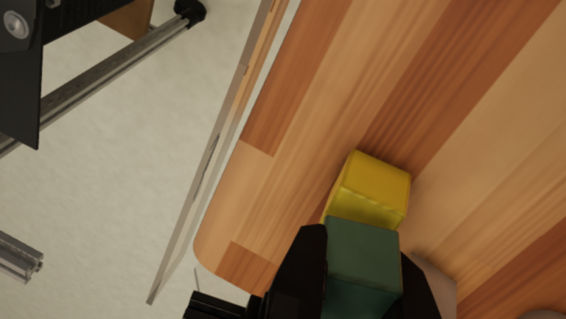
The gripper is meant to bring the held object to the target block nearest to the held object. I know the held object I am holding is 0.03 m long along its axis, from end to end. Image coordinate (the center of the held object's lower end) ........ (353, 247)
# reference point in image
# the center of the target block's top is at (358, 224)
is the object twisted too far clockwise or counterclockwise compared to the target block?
counterclockwise
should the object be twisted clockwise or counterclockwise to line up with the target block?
clockwise
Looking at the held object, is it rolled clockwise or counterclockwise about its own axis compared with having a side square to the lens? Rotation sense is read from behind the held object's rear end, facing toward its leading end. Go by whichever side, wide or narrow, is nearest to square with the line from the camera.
clockwise
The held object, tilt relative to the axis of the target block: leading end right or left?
left
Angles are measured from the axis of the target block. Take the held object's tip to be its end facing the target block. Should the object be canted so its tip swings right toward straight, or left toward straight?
Right
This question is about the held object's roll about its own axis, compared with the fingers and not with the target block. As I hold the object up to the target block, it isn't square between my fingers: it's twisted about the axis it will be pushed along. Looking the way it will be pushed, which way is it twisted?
Counterclockwise
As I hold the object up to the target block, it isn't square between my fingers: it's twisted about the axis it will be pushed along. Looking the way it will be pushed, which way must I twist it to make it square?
Clockwise
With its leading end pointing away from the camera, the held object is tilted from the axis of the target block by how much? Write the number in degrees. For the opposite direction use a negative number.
+1
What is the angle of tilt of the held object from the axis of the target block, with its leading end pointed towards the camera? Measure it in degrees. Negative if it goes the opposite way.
-1
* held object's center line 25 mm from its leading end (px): (350, 299)
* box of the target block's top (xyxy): [315, 185, 407, 260]
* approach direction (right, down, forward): [0.31, -0.54, 0.78]
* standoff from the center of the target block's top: 13.6 mm
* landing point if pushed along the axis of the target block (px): (359, 224)
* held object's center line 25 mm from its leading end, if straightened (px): (339, 297)
